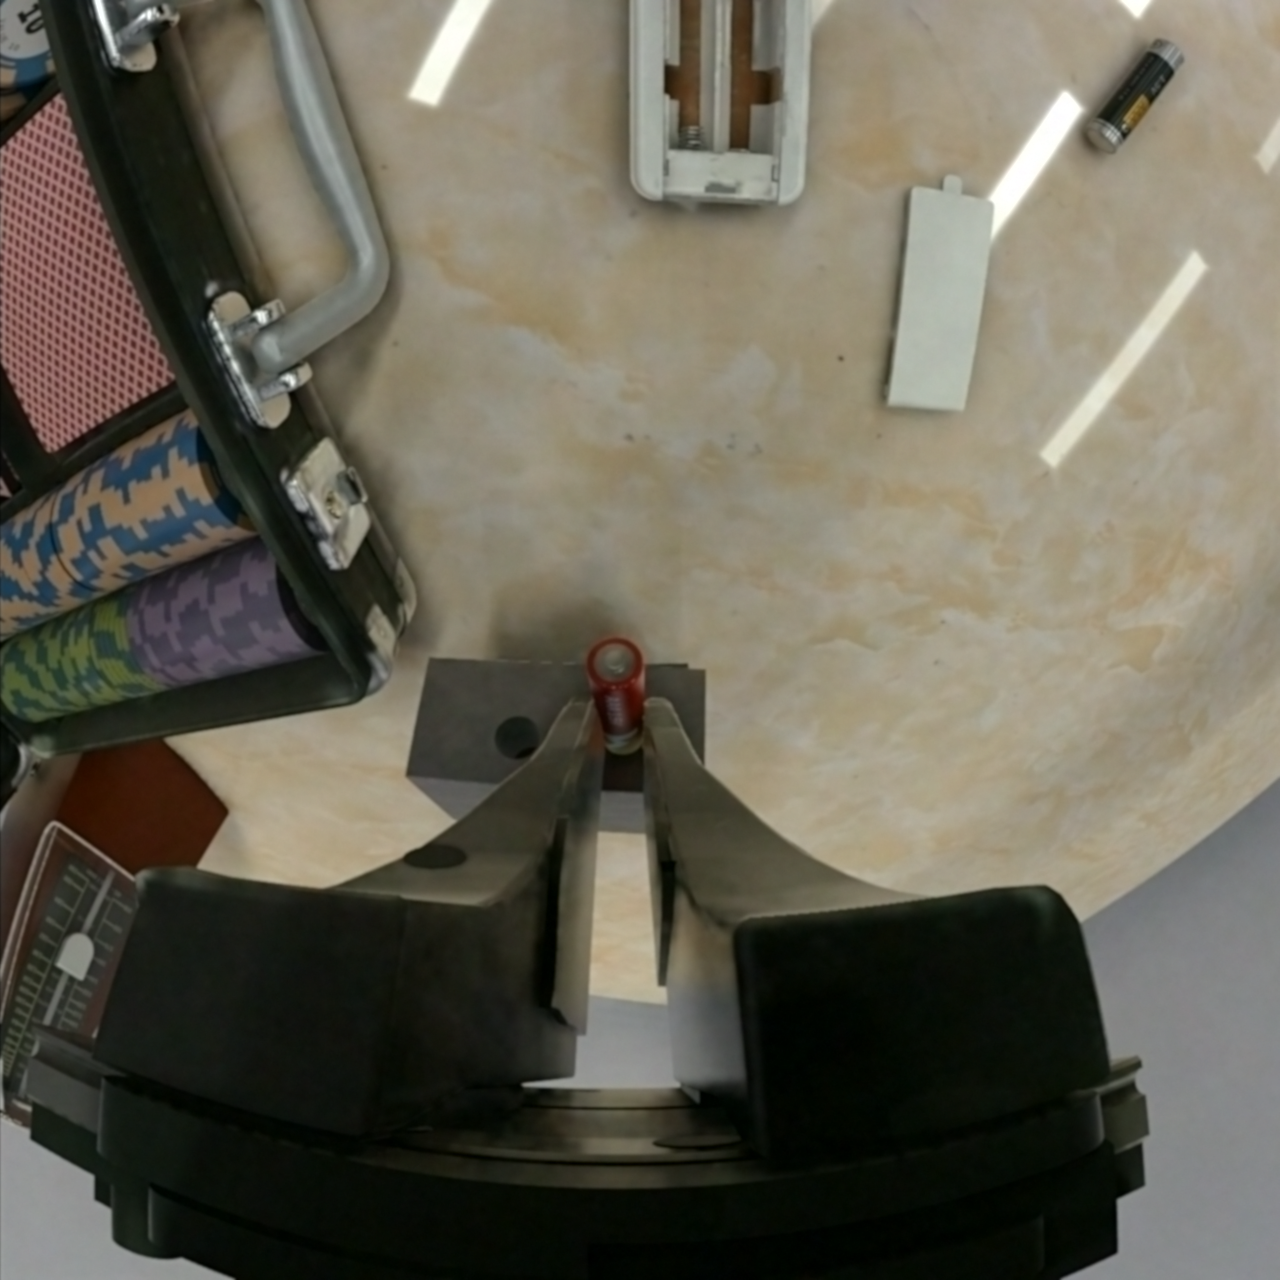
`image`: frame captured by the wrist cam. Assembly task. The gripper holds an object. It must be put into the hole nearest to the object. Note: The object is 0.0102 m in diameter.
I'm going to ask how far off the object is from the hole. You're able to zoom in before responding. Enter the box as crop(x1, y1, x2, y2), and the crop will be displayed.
crop(540, 630, 750, 840)
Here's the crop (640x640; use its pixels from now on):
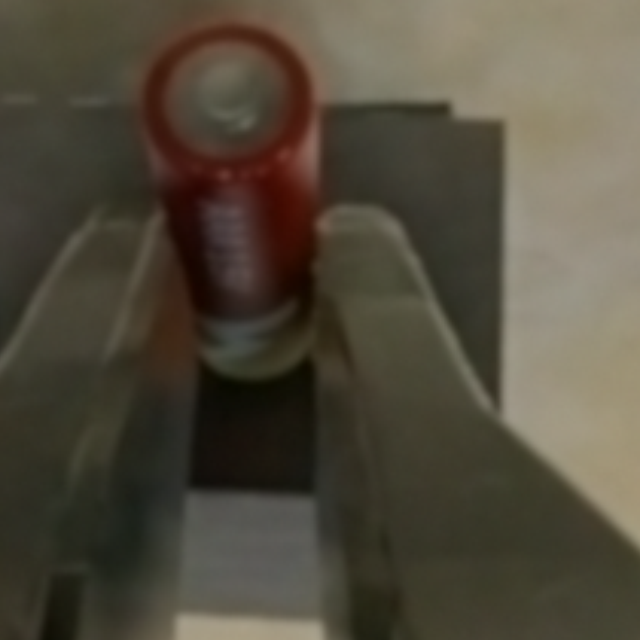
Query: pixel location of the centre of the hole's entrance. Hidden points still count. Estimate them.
(384, 351)
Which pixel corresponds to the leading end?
(253, 318)
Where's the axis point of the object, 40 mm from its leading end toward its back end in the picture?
(230, 119)
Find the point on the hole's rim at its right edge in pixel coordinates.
(456, 349)
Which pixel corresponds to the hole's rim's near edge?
(387, 420)
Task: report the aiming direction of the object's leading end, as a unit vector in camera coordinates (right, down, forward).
[0.01, 0.43, 0.90]
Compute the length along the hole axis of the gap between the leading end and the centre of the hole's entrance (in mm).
3.0 mm
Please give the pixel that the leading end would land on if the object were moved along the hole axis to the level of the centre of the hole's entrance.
(254, 332)
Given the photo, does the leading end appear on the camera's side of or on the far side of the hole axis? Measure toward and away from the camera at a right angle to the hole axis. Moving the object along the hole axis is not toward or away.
far side
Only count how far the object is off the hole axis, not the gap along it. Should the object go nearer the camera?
Yes
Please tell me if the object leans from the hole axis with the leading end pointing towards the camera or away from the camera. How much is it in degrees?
away, 3.8°
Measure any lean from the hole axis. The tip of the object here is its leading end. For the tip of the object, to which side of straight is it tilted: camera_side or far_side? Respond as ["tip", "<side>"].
["tip", "far_side"]
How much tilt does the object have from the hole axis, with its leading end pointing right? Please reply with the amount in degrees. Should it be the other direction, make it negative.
-0.3
